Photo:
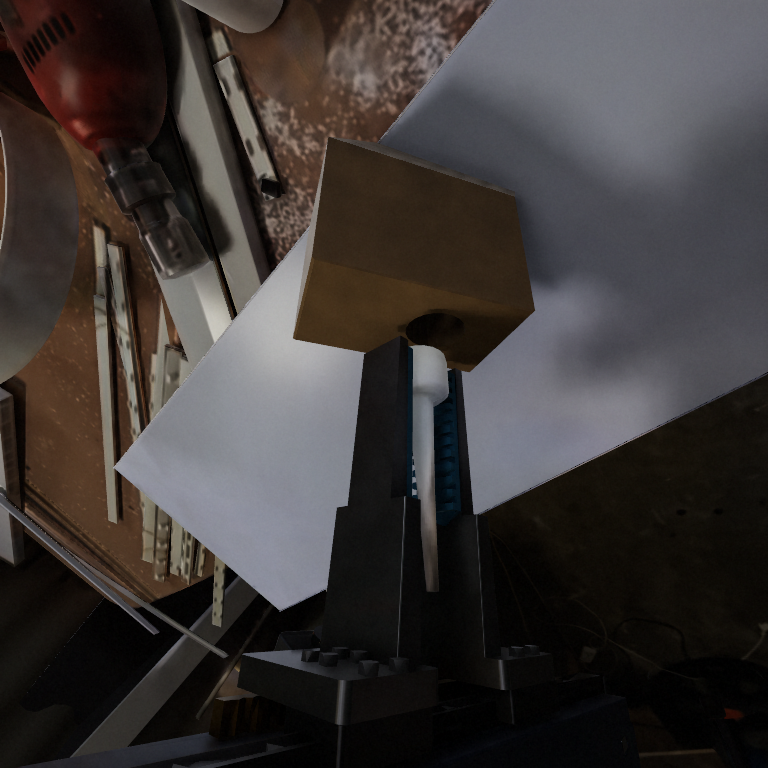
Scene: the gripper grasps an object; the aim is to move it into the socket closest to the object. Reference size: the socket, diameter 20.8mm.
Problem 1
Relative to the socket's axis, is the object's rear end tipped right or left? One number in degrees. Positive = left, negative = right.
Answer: -2
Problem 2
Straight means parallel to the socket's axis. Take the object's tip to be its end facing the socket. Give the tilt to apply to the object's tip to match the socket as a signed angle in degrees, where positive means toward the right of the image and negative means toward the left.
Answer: +2°
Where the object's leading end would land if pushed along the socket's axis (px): [416, 332]
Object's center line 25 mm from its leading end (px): [421, 428]
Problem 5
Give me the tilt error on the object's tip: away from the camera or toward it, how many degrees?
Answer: Away from the camera, 2°
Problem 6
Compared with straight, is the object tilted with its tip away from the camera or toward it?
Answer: It's tilted with its tip away from the camera.
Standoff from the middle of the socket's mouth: 12 mm
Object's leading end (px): [417, 361]
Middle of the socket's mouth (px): [435, 331]
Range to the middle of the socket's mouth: 14.9 cm
